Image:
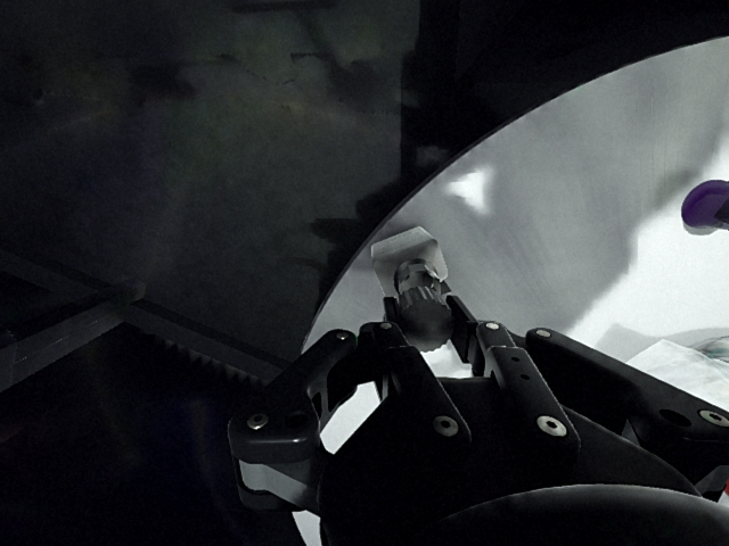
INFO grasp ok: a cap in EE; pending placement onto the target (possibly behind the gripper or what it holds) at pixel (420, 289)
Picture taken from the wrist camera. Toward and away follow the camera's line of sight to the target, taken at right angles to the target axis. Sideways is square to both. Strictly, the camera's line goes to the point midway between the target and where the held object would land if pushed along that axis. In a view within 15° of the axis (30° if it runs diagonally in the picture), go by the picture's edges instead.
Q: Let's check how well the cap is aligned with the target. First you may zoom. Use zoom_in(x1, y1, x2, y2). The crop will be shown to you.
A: zoom_in(360, 240, 480, 360)
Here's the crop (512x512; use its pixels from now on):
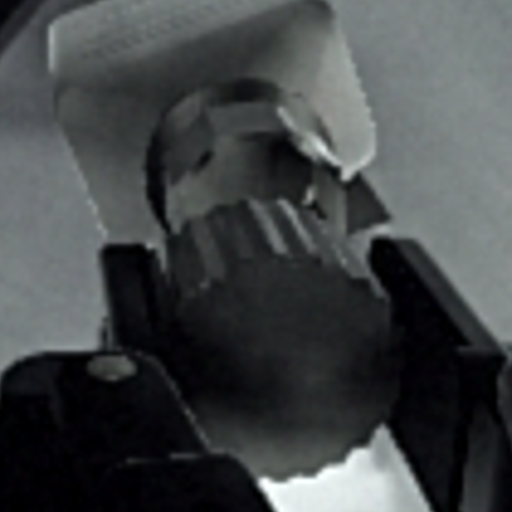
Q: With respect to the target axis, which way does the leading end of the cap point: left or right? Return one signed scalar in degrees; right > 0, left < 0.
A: -1
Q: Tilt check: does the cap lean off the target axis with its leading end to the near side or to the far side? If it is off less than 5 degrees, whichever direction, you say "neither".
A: neither
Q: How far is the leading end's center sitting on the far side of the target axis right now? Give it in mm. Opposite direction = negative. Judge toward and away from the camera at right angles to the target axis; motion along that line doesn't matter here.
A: +3.9
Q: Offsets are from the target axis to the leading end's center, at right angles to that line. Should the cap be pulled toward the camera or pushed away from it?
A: pulled
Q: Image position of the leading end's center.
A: [250, 308]
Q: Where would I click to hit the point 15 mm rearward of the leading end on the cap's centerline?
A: [272, 359]
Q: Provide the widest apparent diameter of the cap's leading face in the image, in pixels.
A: 241 px
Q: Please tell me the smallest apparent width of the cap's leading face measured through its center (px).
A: 215 px
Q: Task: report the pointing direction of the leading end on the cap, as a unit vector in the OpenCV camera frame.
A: [-0.01, -0.30, 0.95]
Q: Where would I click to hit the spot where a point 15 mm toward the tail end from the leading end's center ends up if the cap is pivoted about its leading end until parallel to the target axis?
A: [271, 360]
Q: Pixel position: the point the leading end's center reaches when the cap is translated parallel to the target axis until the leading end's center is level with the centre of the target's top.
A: [228, 252]
